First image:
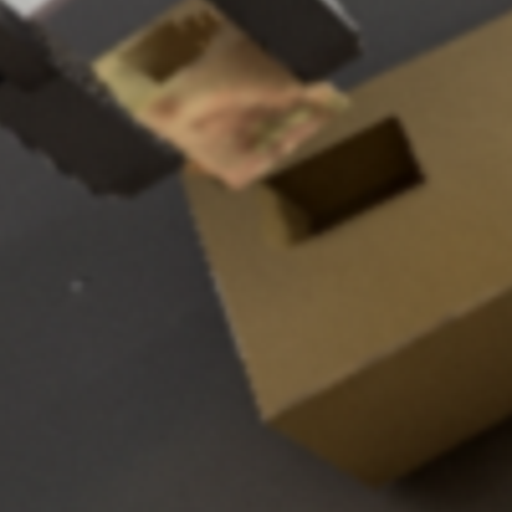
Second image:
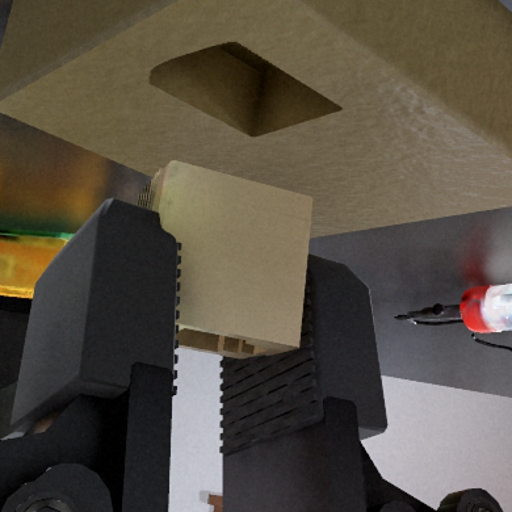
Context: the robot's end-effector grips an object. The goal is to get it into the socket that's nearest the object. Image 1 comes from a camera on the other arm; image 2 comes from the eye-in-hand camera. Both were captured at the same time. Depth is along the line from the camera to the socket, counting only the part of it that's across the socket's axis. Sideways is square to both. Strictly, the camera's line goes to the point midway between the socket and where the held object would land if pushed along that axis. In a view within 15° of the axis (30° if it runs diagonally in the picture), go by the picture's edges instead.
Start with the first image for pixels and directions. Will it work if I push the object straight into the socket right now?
No. Turn the object 21° clockwise, as seen from its rear end. Then guide it straight in.
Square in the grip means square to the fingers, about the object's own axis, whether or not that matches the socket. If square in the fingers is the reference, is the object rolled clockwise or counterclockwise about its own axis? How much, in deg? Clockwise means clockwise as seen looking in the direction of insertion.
counterclockwise, 9°
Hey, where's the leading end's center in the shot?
(262, 130)
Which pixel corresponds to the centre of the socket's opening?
(336, 184)
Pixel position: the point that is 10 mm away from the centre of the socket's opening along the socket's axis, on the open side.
(281, 140)
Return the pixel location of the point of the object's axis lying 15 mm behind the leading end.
(169, 56)
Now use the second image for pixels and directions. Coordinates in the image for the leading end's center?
(220, 197)
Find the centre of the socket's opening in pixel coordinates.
(240, 92)
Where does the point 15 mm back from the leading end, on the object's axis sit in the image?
(201, 333)
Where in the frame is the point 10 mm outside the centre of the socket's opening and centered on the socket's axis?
(228, 173)
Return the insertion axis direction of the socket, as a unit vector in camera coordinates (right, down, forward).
[0.14, -0.94, 0.31]
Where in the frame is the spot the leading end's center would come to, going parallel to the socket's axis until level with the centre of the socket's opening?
(236, 92)
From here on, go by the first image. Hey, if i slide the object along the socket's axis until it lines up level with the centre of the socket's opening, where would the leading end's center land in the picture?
(334, 186)
